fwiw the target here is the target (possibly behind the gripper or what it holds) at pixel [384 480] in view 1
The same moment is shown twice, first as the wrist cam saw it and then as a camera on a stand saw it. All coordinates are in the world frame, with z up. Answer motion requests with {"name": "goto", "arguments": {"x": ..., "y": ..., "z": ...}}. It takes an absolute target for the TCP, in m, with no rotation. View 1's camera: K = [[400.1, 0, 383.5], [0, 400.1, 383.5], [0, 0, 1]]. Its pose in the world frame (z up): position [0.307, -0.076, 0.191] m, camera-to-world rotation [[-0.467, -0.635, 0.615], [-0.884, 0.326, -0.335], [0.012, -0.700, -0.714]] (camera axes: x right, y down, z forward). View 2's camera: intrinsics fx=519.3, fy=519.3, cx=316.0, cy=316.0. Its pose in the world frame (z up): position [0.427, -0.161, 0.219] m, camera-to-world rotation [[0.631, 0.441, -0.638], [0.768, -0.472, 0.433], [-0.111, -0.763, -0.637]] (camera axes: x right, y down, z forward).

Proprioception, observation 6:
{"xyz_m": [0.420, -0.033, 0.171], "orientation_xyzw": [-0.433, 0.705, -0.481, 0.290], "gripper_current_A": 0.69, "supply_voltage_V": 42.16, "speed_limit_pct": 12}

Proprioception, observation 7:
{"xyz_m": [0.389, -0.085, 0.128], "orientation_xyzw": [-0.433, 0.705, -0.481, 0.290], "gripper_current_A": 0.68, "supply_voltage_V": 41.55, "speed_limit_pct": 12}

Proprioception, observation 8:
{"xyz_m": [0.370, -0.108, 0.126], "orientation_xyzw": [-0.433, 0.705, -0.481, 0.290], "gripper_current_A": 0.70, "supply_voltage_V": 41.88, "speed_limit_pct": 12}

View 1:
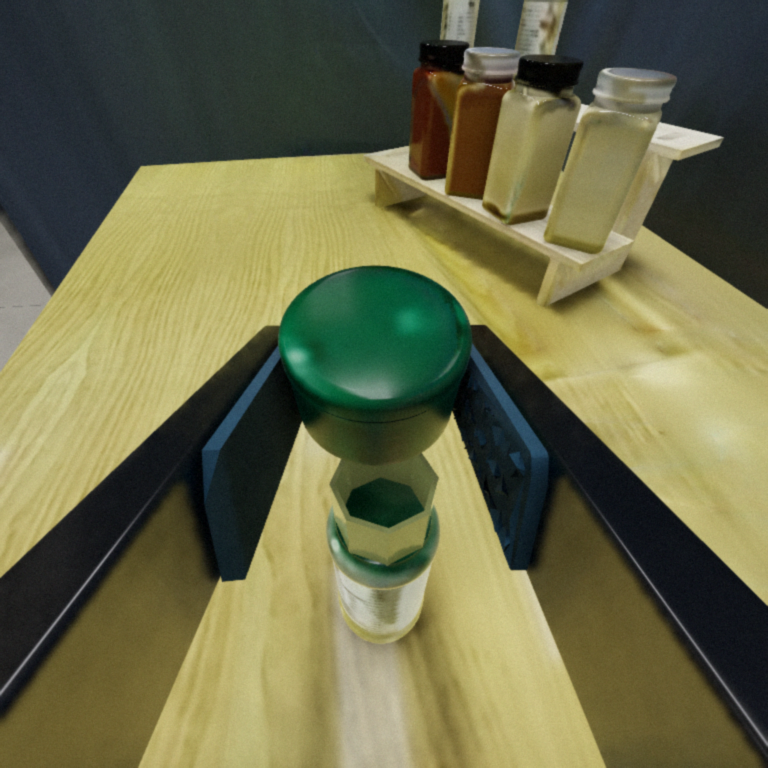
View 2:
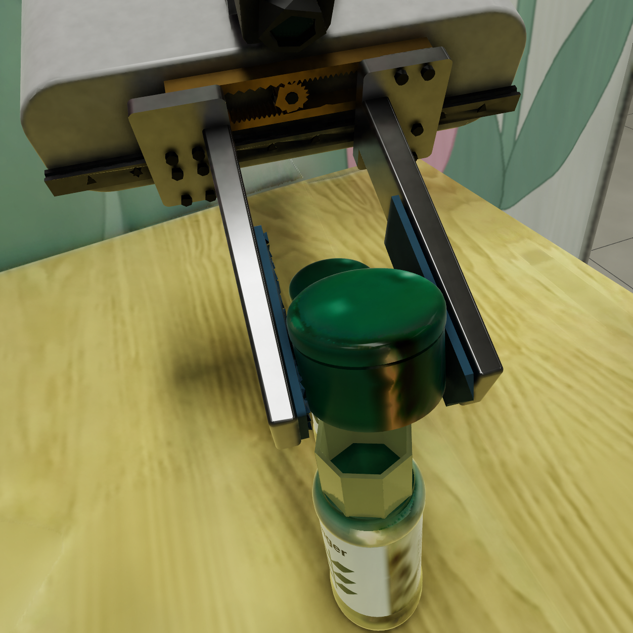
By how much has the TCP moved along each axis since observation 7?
[-0.019, -0.023, -0.002]
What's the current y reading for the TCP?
-0.108 m
